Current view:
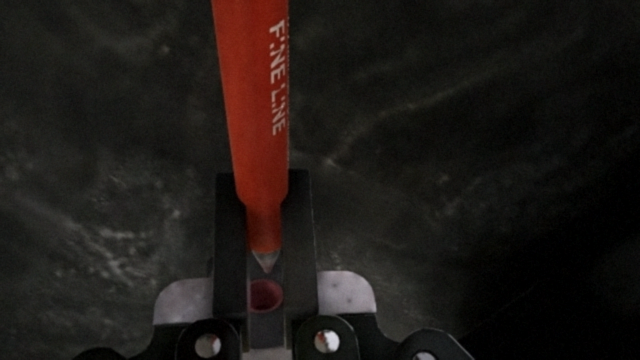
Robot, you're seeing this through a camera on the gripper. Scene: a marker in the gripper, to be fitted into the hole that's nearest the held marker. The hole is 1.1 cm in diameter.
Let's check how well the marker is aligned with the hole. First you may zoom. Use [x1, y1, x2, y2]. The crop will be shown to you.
[160, 130, 360, 330]
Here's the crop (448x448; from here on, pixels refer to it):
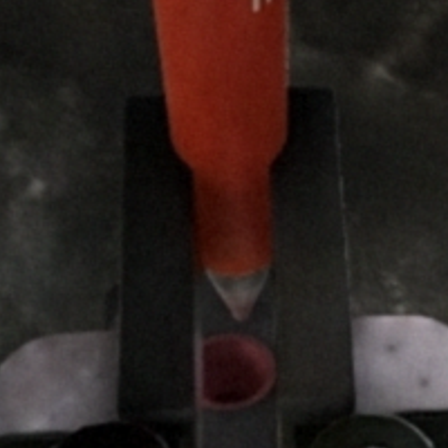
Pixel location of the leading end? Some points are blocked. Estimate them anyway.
[241, 316]
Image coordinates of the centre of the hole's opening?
[228, 370]
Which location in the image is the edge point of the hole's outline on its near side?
[229, 403]
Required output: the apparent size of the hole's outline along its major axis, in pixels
82 px
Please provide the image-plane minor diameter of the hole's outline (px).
63 px
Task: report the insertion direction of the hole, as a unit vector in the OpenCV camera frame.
[-0.02, 0.78, 0.63]
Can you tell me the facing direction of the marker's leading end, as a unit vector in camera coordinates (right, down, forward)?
[-0.04, 0.57, 0.82]
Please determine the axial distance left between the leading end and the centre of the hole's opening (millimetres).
10.6 mm
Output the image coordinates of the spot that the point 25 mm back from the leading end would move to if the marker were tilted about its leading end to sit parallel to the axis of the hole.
[234, 173]
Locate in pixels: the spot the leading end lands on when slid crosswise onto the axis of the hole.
[225, 317]
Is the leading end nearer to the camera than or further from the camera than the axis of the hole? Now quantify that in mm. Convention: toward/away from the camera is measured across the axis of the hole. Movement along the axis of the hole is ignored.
0.0 mm
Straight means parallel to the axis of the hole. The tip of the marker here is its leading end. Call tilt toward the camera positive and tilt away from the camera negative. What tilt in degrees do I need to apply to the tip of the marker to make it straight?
+16°
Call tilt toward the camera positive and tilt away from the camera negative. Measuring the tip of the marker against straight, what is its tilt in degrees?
-16°
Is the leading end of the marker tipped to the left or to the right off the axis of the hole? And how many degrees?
right, 1°
